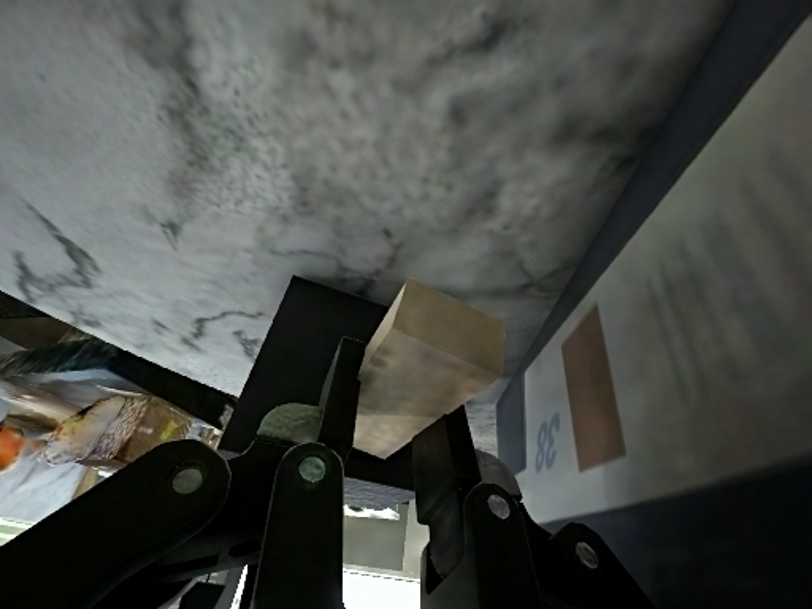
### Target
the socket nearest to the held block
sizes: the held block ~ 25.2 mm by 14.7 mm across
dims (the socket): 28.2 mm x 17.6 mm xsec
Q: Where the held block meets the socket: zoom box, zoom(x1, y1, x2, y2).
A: zoom(270, 270, 510, 510)
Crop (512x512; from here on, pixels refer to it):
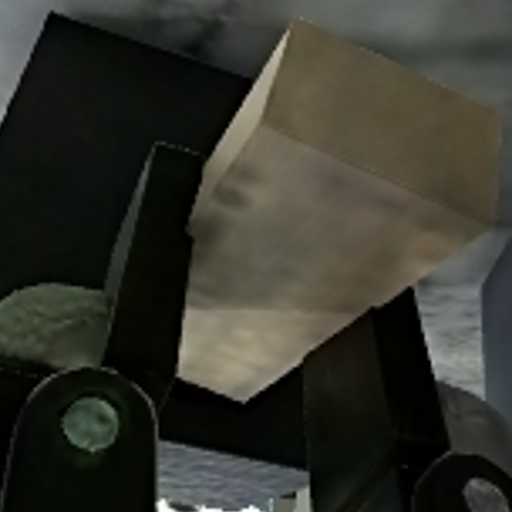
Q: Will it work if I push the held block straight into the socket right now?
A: Not yet. Roll the held block 8° counterclockwise, as seen from its tail end. Then slide it straight in.
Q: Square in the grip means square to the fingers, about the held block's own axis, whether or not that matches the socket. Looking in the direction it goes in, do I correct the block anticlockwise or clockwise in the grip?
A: anticlockwise
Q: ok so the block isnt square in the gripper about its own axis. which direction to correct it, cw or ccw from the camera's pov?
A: ccw
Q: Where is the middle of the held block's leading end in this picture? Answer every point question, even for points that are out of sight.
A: (190, 336)
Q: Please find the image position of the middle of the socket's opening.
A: (183, 347)
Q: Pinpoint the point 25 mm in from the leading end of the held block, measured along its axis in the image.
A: (235, 288)
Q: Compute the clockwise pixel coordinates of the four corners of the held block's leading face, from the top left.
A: (139, 272), (266, 324), (244, 404), (107, 350)
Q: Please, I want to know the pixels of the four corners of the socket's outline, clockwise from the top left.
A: (119, 281), (262, 318), (249, 415), (93, 380)
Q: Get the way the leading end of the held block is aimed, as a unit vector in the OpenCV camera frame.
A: [-0.37, 0.56, 0.74]
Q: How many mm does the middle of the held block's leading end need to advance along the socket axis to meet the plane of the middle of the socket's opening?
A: 5.0 mm
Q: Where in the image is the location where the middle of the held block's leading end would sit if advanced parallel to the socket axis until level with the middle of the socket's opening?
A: (183, 344)
